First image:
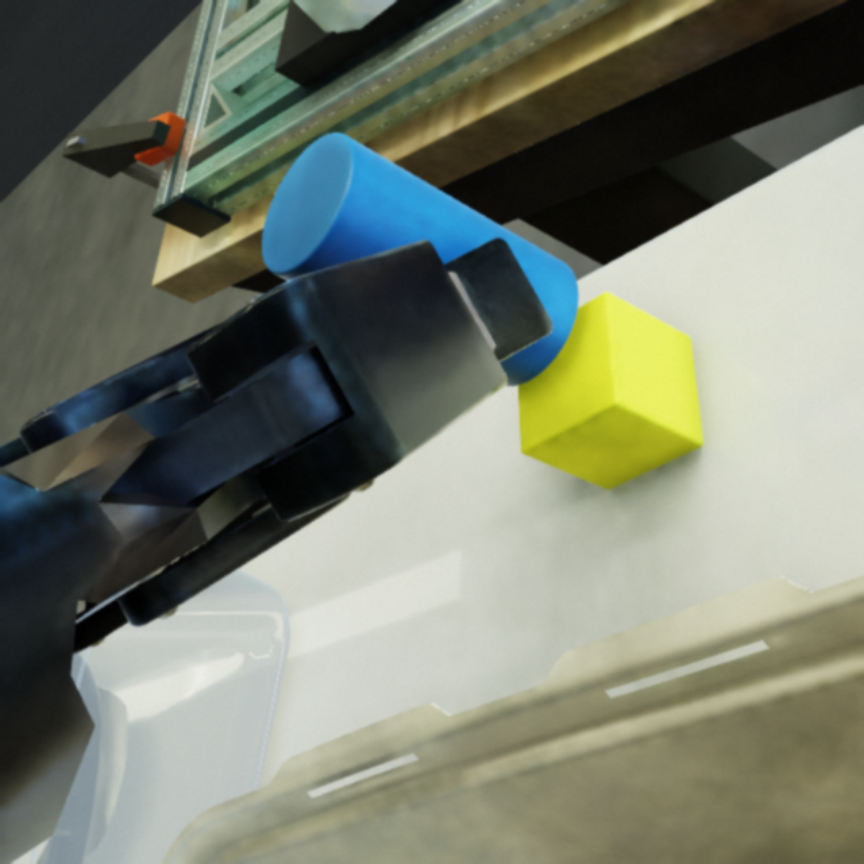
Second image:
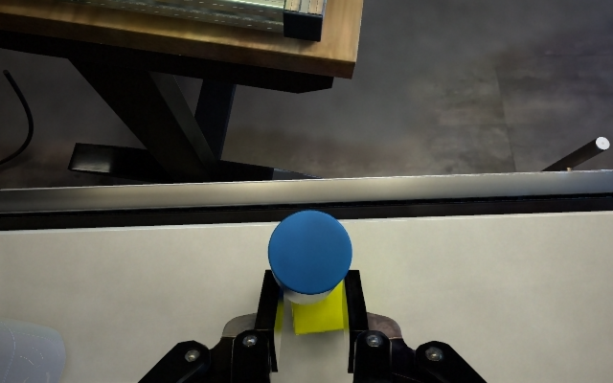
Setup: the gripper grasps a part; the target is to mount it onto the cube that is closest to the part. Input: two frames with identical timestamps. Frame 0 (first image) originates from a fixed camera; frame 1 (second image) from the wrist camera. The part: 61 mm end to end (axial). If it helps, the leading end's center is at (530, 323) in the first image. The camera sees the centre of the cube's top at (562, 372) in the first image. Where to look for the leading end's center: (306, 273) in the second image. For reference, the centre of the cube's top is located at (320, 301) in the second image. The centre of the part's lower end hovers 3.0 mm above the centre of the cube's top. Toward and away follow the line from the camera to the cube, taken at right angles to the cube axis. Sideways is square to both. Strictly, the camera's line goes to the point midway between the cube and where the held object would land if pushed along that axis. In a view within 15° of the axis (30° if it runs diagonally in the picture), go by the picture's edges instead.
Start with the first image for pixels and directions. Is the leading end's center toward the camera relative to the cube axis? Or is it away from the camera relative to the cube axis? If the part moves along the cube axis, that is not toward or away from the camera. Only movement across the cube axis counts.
away
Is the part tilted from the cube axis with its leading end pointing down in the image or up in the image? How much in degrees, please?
down, 1°
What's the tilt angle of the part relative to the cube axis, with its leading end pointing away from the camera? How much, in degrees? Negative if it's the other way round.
-1
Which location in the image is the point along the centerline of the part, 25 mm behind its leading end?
(444, 277)
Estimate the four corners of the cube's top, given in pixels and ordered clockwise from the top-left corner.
(513, 343), (607, 287), (616, 403), (518, 454)
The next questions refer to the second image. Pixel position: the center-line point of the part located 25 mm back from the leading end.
(308, 266)
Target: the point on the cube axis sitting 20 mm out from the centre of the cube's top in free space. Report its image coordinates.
(323, 300)
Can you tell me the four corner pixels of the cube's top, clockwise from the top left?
(289, 275), (345, 269), (353, 328), (294, 335)
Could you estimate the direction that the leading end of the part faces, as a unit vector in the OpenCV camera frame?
[-0.04, 0.31, 0.95]
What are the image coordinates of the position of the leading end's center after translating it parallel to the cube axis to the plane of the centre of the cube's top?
(305, 273)
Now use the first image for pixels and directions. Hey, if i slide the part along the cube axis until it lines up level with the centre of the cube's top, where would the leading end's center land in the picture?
(539, 328)
